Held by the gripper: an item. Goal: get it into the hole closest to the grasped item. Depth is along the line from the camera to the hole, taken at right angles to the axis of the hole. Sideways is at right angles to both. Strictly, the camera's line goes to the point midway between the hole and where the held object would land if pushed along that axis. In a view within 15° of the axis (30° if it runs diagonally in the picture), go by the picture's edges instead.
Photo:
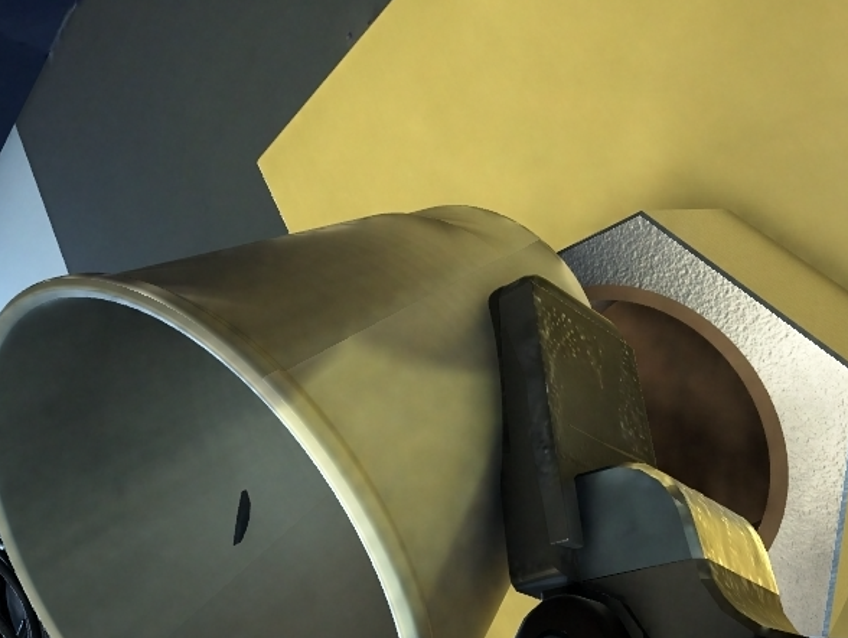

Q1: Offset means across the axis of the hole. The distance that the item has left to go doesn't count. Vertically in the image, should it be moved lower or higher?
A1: Lower
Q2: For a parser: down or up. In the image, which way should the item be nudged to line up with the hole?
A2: down
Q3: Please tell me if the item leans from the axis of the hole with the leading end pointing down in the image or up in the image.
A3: Up
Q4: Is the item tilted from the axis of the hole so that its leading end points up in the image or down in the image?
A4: Up
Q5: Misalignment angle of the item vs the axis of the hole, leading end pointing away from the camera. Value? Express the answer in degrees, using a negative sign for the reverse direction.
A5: 1
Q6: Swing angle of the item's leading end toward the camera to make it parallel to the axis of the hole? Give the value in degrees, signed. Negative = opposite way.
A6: 1
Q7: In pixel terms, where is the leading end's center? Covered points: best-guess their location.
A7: (474, 334)
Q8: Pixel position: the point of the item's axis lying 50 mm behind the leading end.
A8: (296, 475)
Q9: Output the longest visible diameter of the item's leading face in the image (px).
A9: 269 px
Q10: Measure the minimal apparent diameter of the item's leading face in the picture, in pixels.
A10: 215 px
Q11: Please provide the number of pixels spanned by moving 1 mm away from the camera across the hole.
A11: 4.2
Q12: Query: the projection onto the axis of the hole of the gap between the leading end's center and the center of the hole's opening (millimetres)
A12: 35.6 mm
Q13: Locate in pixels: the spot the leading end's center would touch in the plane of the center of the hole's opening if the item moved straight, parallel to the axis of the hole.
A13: (569, 312)
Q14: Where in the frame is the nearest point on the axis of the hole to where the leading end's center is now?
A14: (529, 494)
